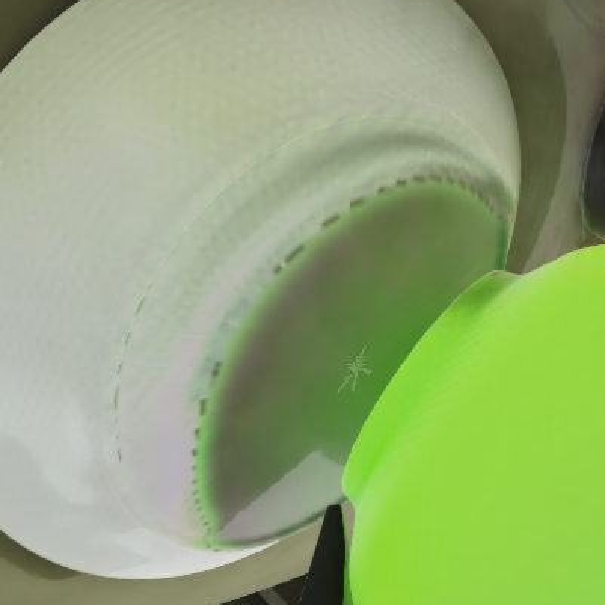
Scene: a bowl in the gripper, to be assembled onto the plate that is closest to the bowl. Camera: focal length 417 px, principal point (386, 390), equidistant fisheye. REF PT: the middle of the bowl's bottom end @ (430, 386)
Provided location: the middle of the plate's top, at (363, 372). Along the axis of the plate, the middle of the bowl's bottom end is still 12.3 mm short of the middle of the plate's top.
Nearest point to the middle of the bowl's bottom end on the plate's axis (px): (393, 396)
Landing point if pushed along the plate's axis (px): (402, 366)
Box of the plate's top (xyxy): [100, 99, 511, 552]
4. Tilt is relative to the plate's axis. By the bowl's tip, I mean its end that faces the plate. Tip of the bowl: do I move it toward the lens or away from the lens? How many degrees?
Away from the lens, 11°
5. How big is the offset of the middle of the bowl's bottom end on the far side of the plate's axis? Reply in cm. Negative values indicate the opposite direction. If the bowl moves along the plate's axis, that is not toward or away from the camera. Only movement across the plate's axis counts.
1.80
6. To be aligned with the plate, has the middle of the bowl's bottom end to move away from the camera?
No
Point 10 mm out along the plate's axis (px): (387, 391)
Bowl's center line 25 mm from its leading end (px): (494, 432)
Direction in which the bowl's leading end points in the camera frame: [-0.78, -0.57, 0.27]
